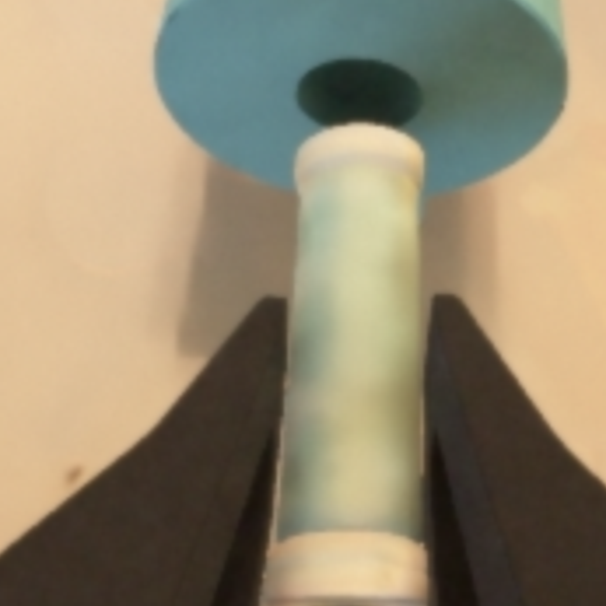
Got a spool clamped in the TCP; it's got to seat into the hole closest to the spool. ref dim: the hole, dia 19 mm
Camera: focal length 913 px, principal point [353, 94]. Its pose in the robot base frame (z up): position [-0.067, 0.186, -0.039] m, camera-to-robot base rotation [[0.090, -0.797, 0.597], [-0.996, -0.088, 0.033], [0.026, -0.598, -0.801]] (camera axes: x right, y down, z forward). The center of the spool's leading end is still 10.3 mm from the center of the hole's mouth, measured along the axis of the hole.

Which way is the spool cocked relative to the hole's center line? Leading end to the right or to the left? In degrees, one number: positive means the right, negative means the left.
-1
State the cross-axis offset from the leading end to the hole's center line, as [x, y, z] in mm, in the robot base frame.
[0.0, 0.6, -0.3]
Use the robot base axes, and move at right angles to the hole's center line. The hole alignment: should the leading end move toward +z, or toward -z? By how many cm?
0.03 cm -z
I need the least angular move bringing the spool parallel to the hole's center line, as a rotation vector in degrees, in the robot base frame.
[0, 1, -1]
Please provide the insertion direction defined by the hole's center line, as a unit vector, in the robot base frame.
[1.00, 0.04, 0.00]
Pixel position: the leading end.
[359, 154]
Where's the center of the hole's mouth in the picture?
[359, 98]
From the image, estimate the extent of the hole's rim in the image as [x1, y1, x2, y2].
[295, 58, 422, 133]
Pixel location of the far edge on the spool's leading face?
[357, 186]
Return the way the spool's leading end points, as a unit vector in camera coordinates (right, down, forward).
[0.03, -0.81, 0.58]
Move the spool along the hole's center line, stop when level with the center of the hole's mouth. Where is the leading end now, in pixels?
[363, 96]
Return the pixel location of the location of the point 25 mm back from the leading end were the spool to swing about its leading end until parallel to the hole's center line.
[350, 321]
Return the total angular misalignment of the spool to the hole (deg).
2
